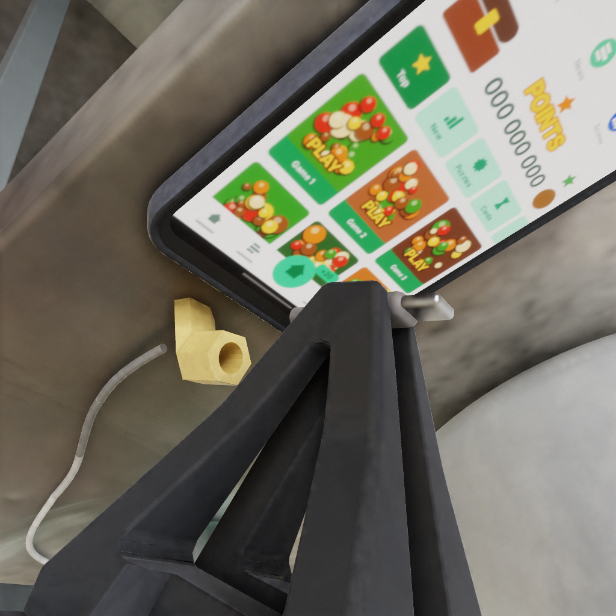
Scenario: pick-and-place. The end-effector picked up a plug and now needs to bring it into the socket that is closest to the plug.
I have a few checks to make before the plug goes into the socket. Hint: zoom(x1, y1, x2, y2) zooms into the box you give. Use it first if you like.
zoom(190, 230, 360, 400)
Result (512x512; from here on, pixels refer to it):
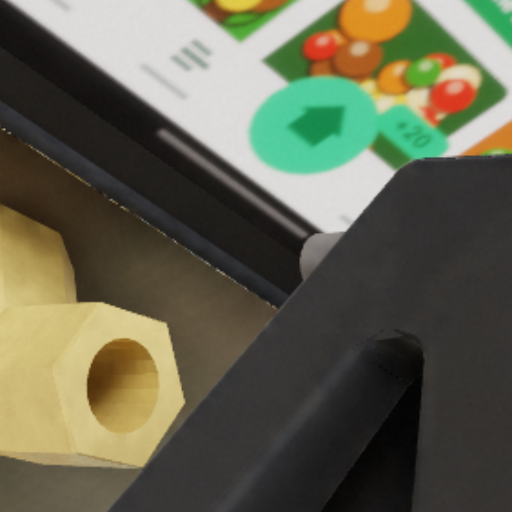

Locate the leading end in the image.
(320, 264)

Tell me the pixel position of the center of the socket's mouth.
(123, 385)

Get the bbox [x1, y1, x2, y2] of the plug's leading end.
[300, 233, 340, 295]

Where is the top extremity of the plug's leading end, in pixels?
(319, 233)

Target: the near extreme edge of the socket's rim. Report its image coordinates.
(86, 388)

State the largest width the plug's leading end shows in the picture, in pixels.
61

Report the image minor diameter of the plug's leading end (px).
40

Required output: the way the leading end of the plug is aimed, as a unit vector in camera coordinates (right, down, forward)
[-0.77, 0.07, 0.63]

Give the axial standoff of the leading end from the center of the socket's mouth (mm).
25.9

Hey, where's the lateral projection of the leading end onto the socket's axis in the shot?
(346, 384)

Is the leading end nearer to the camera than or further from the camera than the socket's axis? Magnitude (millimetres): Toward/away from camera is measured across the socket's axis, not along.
2.5 mm nearer

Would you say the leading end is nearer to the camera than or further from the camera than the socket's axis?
nearer

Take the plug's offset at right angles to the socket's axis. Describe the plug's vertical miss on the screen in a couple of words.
Too far up
